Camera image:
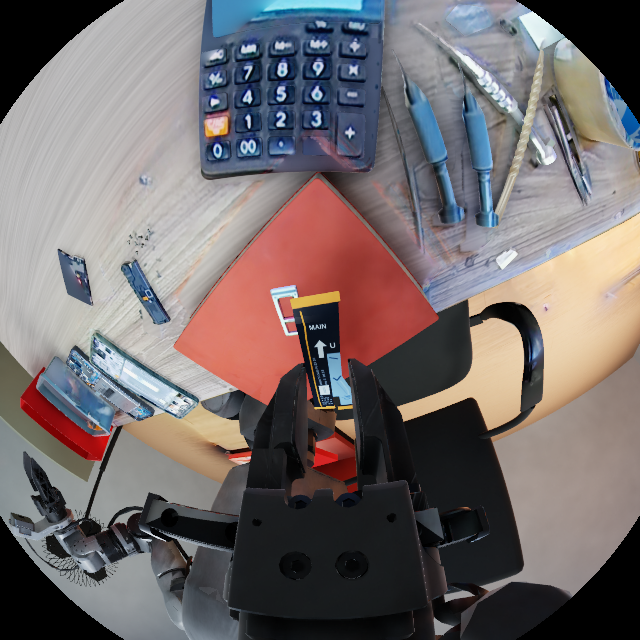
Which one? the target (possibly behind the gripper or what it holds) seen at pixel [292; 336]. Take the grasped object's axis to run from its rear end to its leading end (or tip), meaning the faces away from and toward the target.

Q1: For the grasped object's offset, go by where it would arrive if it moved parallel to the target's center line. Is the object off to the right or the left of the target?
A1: It's off to the right.
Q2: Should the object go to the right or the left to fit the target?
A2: It should go to the left.
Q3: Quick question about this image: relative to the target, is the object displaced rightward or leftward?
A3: It's displaced rightward.
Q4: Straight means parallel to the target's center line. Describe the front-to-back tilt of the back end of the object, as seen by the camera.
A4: Leaning away from the camera
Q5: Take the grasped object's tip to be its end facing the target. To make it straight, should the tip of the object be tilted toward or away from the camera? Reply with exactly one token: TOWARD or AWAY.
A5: AWAY
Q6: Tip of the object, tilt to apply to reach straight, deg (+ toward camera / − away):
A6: -5°
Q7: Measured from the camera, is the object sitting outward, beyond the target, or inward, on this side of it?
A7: Inward
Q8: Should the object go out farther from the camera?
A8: Yes
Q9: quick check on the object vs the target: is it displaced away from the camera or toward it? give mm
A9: toward the camera, 17.3 mm
